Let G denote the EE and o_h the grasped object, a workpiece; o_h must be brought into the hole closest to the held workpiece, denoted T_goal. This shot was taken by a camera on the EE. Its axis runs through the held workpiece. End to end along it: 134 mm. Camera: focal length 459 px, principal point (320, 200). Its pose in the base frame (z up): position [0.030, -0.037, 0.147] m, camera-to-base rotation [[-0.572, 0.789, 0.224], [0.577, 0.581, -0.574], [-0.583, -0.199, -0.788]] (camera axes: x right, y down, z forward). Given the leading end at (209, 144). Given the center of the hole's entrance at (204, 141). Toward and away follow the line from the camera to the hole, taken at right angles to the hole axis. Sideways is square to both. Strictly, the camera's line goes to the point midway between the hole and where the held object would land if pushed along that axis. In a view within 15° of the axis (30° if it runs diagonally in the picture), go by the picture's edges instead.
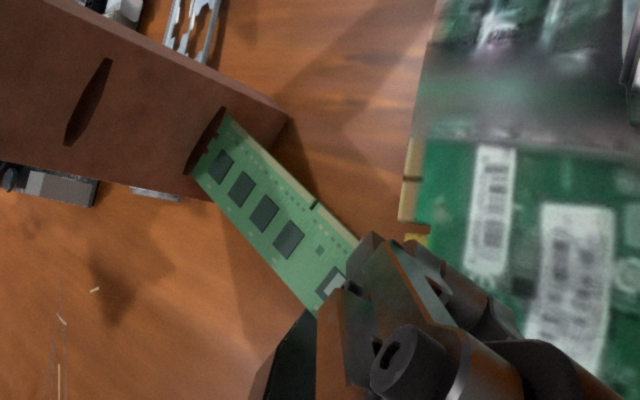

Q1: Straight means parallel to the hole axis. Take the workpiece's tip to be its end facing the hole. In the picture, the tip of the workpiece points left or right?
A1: left
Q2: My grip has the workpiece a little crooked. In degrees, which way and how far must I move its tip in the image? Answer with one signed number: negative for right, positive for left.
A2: -2°
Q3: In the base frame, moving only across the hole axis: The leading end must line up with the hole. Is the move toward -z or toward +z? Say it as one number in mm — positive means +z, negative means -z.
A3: +2.0
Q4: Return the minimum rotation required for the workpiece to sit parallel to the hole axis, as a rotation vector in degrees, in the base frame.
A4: [9, 0, 2]
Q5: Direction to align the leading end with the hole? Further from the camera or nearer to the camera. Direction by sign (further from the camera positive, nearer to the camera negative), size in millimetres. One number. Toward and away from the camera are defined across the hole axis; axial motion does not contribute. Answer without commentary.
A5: -1.9
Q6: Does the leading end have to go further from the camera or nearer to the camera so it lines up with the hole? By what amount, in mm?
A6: 1.9 mm nearer
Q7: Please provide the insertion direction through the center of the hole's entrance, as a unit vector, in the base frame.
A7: [0.00, -1.00, 0.00]
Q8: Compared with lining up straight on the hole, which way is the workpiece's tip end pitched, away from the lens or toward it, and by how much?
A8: Toward the lens, 9°
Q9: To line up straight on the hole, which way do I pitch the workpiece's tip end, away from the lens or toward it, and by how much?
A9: Away from the lens, 9°
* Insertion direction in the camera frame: [-0.58, -0.58, 0.57]
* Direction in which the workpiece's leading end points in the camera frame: [-0.64, -0.63, 0.44]
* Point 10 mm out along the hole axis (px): (215, 154)
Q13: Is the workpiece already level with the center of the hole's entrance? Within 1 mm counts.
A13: Yes
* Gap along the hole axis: 1.0 mm
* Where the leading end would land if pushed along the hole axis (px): (208, 143)
